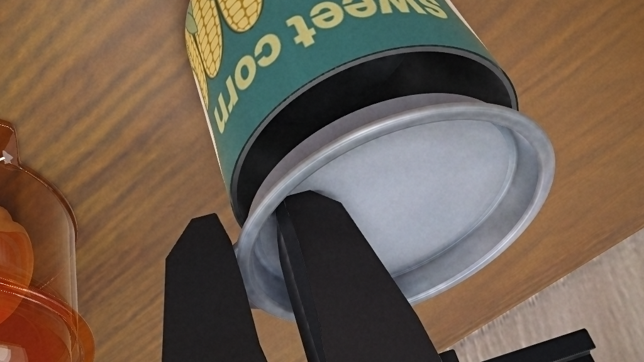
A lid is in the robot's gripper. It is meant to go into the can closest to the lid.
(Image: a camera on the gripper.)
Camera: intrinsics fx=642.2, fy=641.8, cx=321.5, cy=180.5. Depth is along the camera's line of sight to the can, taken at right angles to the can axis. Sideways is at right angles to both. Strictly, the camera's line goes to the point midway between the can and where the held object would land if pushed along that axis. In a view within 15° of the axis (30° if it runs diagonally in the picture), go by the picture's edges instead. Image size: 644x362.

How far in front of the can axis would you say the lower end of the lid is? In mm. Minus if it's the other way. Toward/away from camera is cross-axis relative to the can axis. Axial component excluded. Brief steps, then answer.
Leading end at (385, 201), can at (378, 167)
Gap along the axis ≈ 8.4 mm
Pushed straight in, it lands at (371, 172)
Its miss has a component of 1.2 px away from the viewer
Scale that way ≈ 2.81 px/mm
Offset = 1.2 / 2.81 = 0.4 mm
So: -0.4
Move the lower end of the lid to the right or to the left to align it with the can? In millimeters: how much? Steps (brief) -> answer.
Leading end at (385, 201), can at (378, 167)
Gap along the axis ≈ 8.4 mm
Pushed straight in, it lands at (371, 172)
Its miss has a component of 8.8 px to the left
Scale that way ≈ 4.66 px/mm
Offset = 8.8 / 4.66 = 1.9 mm
So: 1.9 mm right
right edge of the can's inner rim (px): (511, 102)
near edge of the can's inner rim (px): (332, 71)
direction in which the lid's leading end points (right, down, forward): [-0.30, -0.73, 0.61]
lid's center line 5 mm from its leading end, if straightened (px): (394, 220)
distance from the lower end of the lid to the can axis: 1.9 mm
